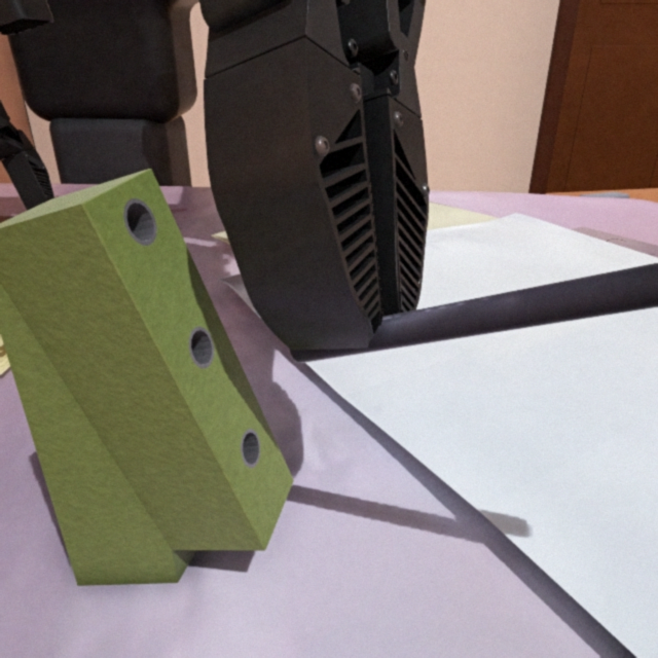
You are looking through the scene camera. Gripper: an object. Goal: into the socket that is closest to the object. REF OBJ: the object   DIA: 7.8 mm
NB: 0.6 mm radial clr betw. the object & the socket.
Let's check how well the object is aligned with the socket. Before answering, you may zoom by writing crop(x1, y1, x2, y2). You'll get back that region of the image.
crop(160, 210, 460, 510)
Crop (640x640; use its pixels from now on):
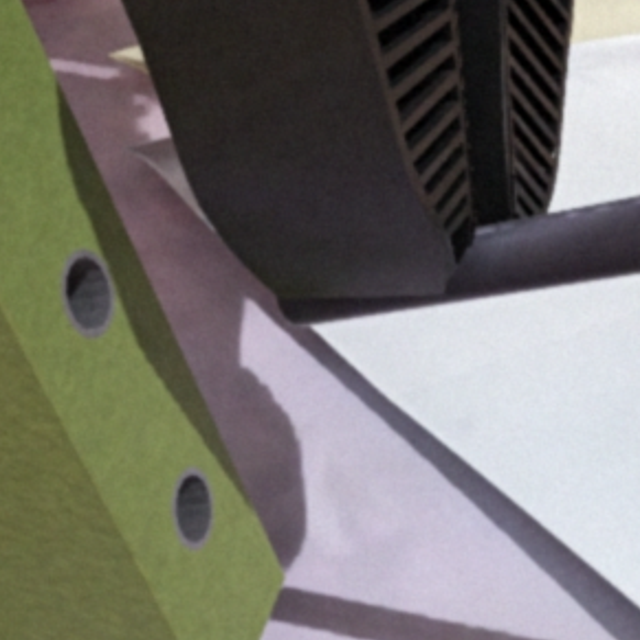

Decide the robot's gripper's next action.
Tilt the object's back end 11 degrees farther from the camera, pivoting on its leading end. Move the object 4.0 mm up in the image and 7.5 mm closer to the camera. Then slide it straight in.

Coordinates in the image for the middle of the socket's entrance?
(88, 293)

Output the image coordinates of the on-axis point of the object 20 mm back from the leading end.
(430, 271)

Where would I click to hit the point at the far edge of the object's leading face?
(309, 292)

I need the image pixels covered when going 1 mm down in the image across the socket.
8.0

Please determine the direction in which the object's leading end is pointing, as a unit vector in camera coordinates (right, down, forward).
[-0.83, 0.16, 0.54]

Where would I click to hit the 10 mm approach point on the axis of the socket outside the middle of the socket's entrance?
(157, 282)

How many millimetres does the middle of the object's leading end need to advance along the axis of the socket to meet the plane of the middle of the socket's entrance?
24.0 mm

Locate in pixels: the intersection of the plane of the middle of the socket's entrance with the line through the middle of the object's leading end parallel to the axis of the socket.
(126, 319)

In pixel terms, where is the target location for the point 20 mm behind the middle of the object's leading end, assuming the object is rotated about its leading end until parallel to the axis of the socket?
(444, 273)
